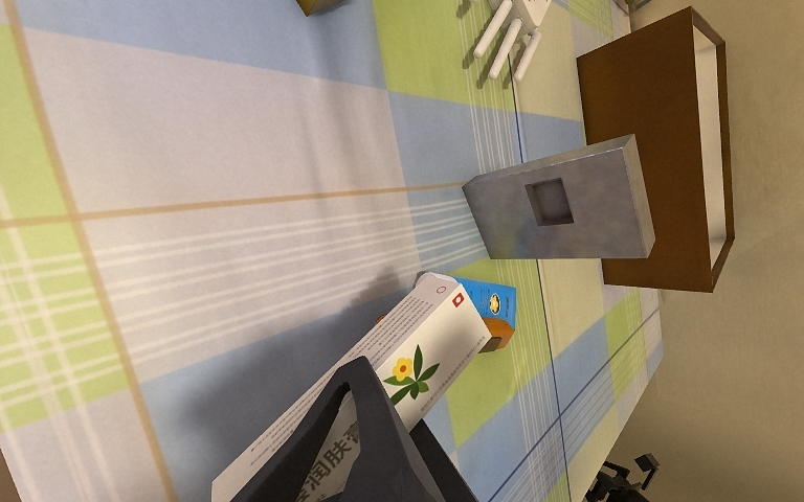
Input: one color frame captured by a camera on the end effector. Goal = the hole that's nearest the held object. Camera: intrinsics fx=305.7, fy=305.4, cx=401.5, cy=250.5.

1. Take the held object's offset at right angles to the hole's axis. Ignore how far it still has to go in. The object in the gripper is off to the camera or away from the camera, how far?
To the camera, 5.9 mm.
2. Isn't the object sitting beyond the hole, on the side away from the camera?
No
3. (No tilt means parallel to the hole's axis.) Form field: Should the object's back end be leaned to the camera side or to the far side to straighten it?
The back end should be leaned 12° to the camera side.
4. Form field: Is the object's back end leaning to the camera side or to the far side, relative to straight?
The back end leans 12° to the far side.
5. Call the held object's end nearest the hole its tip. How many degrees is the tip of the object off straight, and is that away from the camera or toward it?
12°, toward the camera
